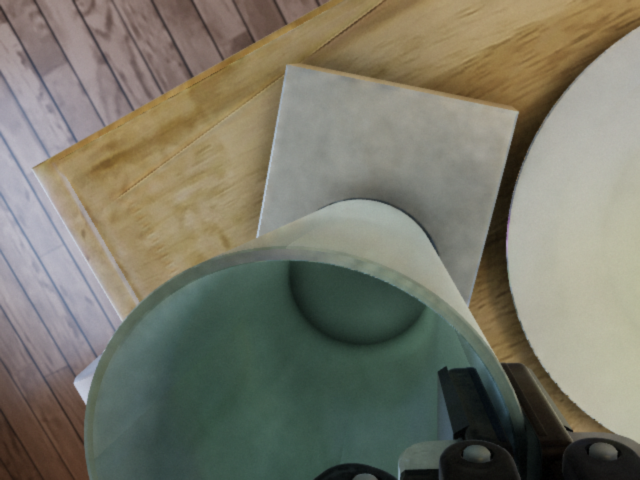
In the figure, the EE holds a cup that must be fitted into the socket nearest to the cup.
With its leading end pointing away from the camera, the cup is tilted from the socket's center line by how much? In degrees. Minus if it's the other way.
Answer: 0
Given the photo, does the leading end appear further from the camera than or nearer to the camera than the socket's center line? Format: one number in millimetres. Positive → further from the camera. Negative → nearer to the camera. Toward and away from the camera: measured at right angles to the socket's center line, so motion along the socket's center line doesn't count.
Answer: -3
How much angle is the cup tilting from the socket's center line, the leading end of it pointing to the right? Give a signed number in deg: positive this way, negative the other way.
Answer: 0
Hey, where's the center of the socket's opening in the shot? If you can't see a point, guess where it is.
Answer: (361, 276)
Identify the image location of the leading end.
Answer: (360, 274)
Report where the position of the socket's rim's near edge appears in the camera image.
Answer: (386, 202)
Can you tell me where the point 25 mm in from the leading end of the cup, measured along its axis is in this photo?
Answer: (353, 297)
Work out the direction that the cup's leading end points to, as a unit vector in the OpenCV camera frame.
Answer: [0.15, -0.25, 0.96]
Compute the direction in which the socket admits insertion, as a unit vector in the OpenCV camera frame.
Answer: [0.15, -0.24, 0.96]
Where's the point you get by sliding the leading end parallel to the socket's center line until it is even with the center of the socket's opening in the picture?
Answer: (362, 269)
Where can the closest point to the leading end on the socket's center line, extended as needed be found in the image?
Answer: (359, 281)
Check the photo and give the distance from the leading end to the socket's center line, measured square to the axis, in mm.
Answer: 3
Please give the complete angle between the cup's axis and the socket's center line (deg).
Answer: 0
